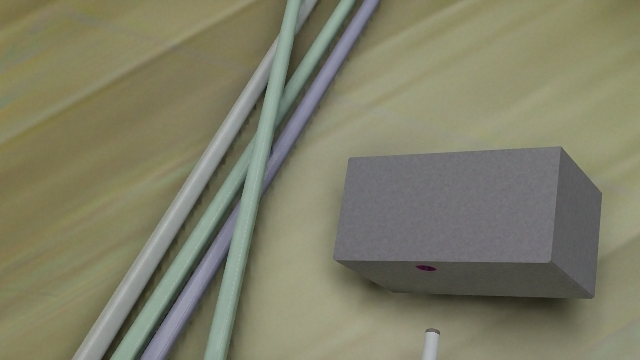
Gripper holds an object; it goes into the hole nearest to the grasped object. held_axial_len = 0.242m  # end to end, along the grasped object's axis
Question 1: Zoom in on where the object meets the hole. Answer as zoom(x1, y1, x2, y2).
zoom(400, 230, 510, 340)
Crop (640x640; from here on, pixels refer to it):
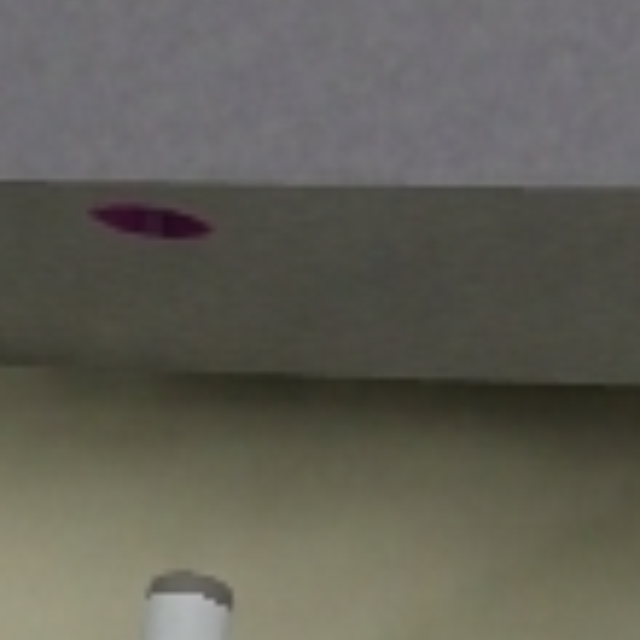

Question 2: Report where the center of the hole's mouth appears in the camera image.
[151, 221]

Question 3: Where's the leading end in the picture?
[192, 585]

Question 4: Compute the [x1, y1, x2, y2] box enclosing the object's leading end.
[149, 569, 234, 601]

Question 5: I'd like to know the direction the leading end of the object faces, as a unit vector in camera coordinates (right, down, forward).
[0.17, -0.86, 0.47]

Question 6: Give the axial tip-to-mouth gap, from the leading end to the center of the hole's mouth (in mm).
17 mm

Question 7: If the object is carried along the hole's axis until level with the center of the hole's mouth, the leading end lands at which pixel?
[235, 232]

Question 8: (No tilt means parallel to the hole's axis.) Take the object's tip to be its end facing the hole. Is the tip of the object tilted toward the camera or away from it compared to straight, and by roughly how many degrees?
Away from the camera, 10.5°

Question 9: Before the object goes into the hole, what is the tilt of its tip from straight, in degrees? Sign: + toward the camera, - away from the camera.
-10.5°

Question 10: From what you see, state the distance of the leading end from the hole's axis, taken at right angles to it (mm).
4 mm

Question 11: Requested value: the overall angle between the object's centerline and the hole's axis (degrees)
10.6 degrees
